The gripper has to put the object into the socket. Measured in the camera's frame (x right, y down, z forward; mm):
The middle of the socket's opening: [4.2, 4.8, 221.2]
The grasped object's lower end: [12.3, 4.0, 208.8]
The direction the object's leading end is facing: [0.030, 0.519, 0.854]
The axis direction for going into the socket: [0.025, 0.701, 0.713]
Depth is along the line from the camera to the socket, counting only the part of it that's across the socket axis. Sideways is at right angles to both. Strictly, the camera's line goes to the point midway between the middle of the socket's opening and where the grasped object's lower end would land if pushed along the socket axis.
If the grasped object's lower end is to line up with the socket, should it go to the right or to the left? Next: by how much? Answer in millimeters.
8.6 mm left
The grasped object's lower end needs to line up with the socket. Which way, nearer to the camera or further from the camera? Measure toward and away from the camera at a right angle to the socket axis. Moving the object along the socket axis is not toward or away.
further
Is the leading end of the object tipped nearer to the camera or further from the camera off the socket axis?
further
